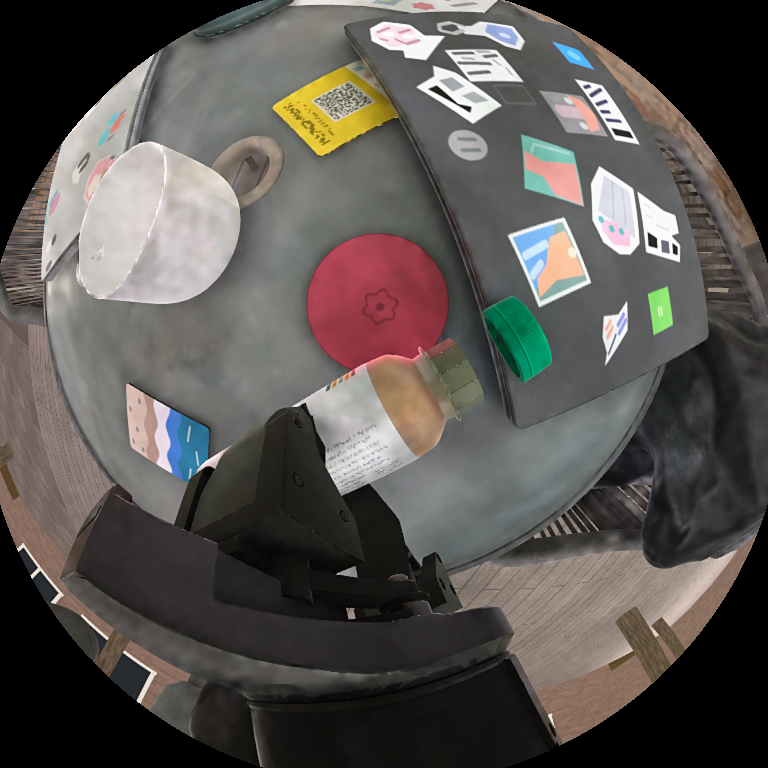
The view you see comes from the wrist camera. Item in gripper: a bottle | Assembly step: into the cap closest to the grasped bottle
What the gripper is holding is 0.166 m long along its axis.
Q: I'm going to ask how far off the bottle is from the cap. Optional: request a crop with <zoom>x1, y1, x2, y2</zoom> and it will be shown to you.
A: <zoom>230, 220, 540, 530</zoom>
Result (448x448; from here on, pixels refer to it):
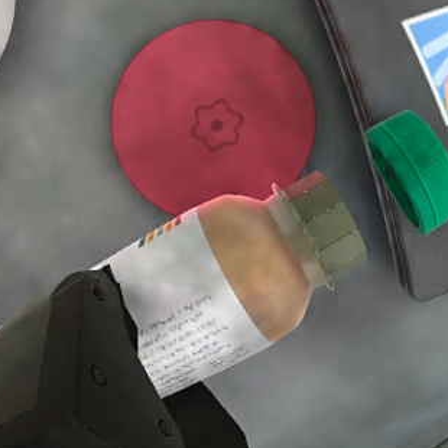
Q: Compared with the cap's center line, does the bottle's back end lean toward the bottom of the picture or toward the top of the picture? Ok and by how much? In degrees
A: 0°
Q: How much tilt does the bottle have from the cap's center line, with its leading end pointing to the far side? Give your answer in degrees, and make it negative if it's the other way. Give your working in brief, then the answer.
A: If it were straight, the bottle would be seen about 91° from end-on
It's seen about 81° from end-on
Its back end leans 91 - 81 = 10° to the near side, so its leading end points to the far side
So: 10
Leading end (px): (340, 215)
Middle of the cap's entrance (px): (393, 184)
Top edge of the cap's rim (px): (367, 141)
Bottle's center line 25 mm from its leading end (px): (276, 252)
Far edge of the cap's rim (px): (388, 187)
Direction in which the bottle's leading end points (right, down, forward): [0.86, -0.49, -0.12]
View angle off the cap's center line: 82°
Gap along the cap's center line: 21.5 mm
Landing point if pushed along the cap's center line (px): (395, 183)
